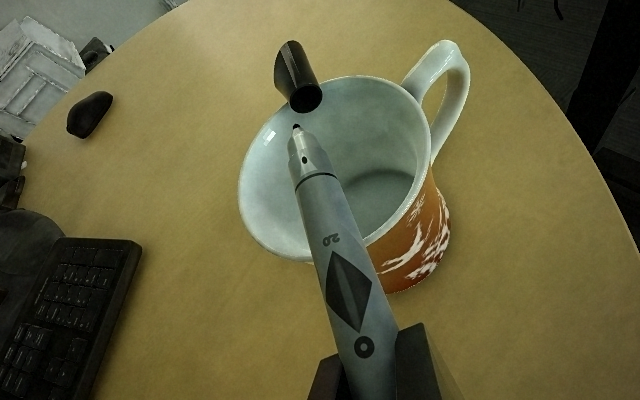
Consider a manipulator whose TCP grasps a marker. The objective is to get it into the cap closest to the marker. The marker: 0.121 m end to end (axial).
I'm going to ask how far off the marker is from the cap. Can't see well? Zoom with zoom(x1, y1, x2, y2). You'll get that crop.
zoom(190, 20, 350, 180)
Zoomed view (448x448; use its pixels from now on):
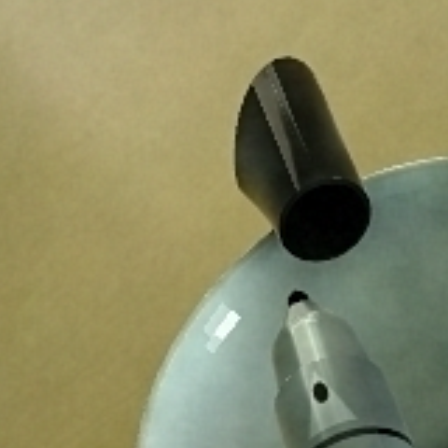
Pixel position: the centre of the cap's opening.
(325, 221)
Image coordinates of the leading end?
(293, 288)
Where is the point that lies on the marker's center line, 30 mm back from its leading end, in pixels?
(343, 434)
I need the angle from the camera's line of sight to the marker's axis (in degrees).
38°
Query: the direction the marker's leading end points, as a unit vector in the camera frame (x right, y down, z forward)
[-0.25, -0.76, 0.60]
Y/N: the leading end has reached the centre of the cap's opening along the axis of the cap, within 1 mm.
no
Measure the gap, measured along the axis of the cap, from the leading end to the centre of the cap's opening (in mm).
20.3 mm
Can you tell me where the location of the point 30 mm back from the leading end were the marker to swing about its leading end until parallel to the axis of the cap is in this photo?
(353, 443)
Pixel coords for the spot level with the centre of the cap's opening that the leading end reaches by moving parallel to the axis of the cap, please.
(261, 204)
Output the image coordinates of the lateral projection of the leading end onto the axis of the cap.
(361, 302)
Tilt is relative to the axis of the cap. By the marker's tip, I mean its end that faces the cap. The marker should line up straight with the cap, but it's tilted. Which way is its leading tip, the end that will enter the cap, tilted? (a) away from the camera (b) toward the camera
a
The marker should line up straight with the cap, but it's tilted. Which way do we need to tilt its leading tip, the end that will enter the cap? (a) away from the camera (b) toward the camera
b
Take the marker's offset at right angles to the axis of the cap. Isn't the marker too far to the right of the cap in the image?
No
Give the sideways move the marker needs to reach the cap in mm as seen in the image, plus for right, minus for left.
+8.5 mm
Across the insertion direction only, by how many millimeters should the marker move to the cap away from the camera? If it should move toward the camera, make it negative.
+8.0 mm
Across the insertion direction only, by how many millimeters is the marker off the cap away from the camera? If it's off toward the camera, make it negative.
-8.0 mm
